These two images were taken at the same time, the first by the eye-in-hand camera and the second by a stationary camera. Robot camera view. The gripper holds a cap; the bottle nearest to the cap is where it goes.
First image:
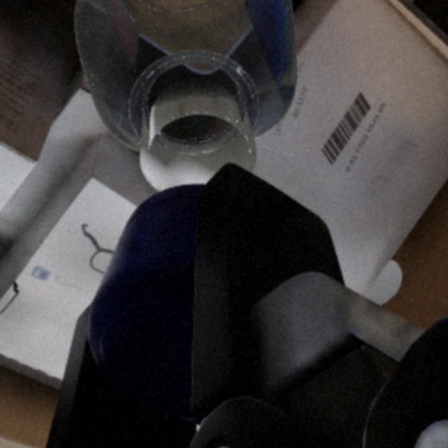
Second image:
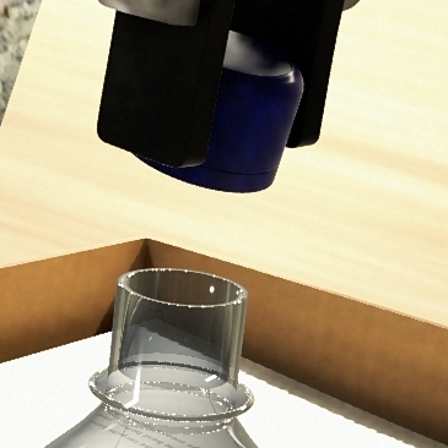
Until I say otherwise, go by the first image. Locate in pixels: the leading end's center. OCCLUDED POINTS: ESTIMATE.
(205, 257)
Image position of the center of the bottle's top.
(198, 158)
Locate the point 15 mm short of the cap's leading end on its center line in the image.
(192, 320)
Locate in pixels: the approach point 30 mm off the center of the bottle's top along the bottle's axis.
(207, 262)
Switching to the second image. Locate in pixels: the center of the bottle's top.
(182, 287)
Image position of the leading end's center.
(197, 157)
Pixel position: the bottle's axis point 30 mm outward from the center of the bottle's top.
(199, 136)
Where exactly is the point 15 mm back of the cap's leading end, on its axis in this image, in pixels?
(220, 85)
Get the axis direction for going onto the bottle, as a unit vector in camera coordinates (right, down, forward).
[-0.10, 0.94, 0.31]
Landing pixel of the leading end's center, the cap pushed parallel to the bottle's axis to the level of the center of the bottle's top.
(183, 281)
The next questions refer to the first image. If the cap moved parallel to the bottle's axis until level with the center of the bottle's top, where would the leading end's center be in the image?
(198, 173)
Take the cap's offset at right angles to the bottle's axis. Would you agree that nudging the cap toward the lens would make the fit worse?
No
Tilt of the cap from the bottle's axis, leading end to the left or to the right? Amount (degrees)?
right, 10.6 deg
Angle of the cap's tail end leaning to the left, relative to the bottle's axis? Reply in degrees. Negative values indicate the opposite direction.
10.6
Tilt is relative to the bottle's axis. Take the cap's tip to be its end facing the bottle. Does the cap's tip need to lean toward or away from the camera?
It needs to lean toward the camera.
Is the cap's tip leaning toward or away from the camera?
It's leaning away from the camera.
